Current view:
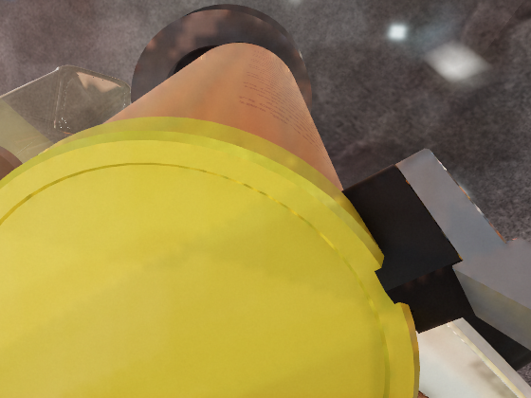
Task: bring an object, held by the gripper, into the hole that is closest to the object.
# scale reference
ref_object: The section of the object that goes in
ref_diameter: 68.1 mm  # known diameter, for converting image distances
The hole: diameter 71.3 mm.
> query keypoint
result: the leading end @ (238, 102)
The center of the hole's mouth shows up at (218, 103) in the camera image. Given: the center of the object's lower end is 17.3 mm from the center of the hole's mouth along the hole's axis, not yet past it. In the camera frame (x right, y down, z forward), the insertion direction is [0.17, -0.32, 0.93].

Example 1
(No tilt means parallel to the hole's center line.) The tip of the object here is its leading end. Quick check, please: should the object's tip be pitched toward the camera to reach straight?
Yes

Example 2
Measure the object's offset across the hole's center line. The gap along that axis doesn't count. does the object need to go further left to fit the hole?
yes

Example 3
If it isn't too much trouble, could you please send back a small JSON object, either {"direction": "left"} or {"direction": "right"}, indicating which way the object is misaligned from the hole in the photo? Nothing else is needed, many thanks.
{"direction": "right"}

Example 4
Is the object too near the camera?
Yes

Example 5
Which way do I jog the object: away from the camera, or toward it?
away

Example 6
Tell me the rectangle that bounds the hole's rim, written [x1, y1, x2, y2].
[162, 45, 276, 156]

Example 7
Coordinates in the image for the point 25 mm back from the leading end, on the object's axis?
(235, 111)

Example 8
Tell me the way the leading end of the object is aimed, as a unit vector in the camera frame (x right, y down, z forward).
[0.16, -0.24, 0.96]

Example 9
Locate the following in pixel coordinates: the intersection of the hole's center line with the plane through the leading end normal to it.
(214, 111)

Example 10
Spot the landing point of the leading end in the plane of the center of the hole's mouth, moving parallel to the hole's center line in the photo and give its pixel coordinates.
(240, 94)
